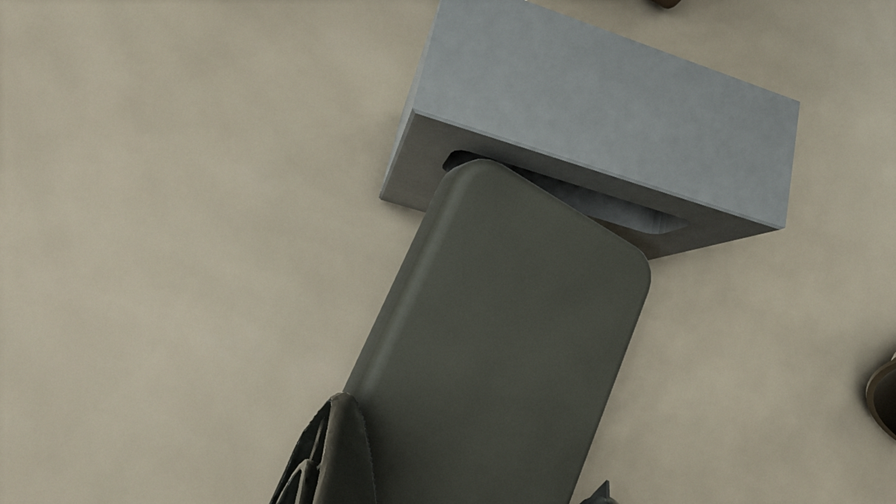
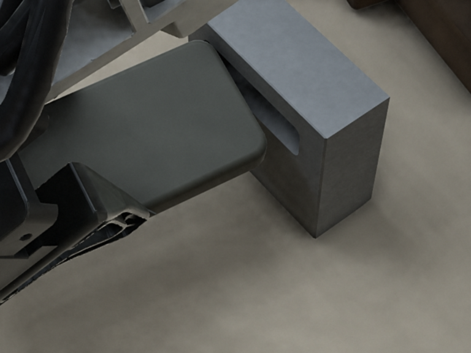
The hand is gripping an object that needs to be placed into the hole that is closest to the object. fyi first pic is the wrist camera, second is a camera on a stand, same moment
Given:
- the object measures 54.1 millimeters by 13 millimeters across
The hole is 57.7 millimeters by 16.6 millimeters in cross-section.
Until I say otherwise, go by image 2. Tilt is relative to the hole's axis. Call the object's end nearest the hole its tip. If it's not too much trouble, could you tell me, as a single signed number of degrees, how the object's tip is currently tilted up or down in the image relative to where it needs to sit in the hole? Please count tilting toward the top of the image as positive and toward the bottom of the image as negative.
-7°

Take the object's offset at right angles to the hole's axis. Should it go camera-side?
No.

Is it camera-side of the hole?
Yes.

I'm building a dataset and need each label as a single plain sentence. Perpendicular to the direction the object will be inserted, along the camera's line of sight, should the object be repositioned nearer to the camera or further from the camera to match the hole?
It should be repositioned further from the camera.

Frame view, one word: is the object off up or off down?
up

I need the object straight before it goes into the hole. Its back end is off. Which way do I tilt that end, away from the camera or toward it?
Toward the camera.

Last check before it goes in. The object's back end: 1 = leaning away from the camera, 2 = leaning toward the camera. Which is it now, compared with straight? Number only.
1
